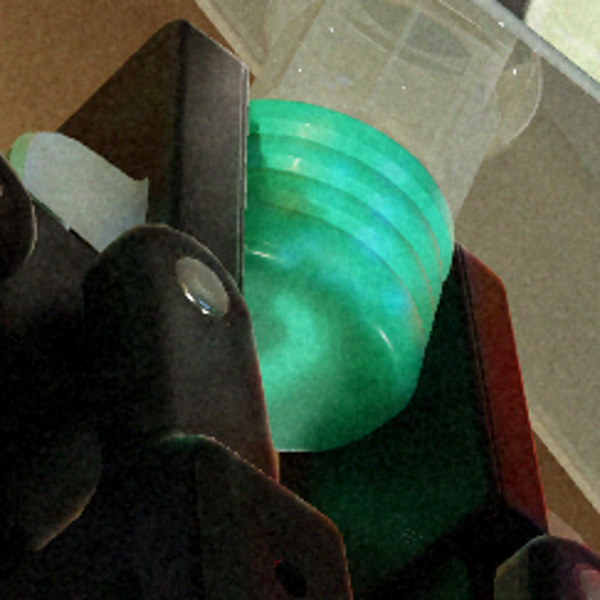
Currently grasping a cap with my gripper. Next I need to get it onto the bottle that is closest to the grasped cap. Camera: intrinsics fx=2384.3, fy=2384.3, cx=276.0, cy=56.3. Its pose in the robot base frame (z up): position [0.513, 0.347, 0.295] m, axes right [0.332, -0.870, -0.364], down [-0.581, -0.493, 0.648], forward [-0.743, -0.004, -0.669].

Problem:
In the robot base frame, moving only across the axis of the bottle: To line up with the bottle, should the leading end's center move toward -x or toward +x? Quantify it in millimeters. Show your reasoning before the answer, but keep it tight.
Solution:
Move to the right ≈ 1.6 mm, along [0.06, -1.00, 0.00]
Move away from the viewer ≈ -0.4 mm, along [-1.00, -0.06, 0.00]
x: 1.6 × 0.06 + -0.4 × -1.0 = 0.5 mm
Answer: +x, 0.5 mm

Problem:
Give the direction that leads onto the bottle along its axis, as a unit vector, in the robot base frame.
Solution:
[0.00, 0.00, -1.00]

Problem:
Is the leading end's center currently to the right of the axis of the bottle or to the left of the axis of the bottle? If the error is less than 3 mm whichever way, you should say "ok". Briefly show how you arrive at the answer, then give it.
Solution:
Leading end at (304,203), bottle at (339,176)
Gap along the axis ≈ 4.1 mm
Pushed straight on, it lands at (321,170)
Its miss has a component of 19.0 px to the left
Scale that way ≈ 11.85 px/mm
Offset = 19.0 / 11.85 = 1.6 mm
Answer: ok

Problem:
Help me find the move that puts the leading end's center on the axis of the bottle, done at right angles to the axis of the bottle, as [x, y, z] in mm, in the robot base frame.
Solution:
[0.5, -1.6, 0.0]

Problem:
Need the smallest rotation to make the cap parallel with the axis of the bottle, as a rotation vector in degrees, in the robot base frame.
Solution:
[-7, -2, 0]

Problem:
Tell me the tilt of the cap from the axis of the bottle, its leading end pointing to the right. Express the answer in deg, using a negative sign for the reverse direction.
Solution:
-7

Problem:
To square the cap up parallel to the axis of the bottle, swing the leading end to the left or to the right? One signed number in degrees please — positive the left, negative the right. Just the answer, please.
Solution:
-7

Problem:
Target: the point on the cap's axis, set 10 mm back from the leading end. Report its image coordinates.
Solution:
(274,293)

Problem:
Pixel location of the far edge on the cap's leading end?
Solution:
(260,290)

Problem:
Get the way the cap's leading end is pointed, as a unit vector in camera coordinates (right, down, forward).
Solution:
[0.25, -0.68, 0.69]

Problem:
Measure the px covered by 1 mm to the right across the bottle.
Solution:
11.9

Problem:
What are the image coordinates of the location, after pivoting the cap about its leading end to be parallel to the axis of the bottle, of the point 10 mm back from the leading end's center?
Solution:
(260,289)

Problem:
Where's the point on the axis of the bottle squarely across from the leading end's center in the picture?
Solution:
(322,209)
